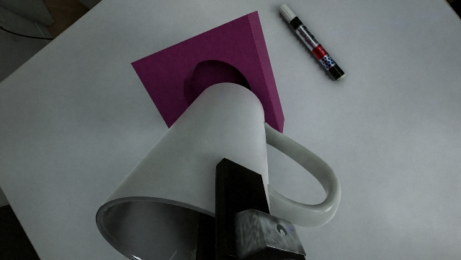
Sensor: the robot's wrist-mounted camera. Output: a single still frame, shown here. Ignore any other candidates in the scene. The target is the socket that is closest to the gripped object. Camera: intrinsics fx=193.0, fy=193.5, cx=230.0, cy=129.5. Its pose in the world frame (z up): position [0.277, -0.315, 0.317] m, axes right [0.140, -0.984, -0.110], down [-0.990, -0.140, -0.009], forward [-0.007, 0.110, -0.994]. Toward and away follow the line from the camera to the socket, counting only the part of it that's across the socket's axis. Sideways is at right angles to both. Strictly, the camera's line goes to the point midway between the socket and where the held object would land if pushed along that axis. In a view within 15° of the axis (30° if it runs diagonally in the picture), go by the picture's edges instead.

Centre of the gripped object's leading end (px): (229, 115)
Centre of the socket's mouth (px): (216, 97)
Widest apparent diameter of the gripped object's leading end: 70 px
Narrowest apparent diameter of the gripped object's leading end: 59 px
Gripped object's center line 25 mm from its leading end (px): (224, 129)
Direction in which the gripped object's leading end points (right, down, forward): [0.17, -0.57, 0.80]
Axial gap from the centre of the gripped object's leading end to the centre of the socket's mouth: 7 mm
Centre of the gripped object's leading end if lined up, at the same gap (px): (214, 100)
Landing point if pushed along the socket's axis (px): (230, 112)
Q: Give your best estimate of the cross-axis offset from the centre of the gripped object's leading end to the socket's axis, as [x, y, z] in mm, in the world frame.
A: [12.5, 15.7, 6.7]
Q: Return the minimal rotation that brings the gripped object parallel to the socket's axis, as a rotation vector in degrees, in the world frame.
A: [-5, 0, -4]
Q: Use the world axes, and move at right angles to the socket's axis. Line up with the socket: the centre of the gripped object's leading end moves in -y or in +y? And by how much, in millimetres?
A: 16 mm +y
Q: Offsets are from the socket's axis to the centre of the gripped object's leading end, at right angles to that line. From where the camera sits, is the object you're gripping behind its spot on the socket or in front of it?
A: Behind
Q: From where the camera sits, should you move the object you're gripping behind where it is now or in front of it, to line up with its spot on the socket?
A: In front
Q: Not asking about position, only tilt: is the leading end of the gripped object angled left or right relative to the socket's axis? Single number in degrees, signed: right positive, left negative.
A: -5.7
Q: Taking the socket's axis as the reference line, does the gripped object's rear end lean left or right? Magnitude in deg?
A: 5.7° right
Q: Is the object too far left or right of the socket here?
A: right
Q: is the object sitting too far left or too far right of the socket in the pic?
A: too far right
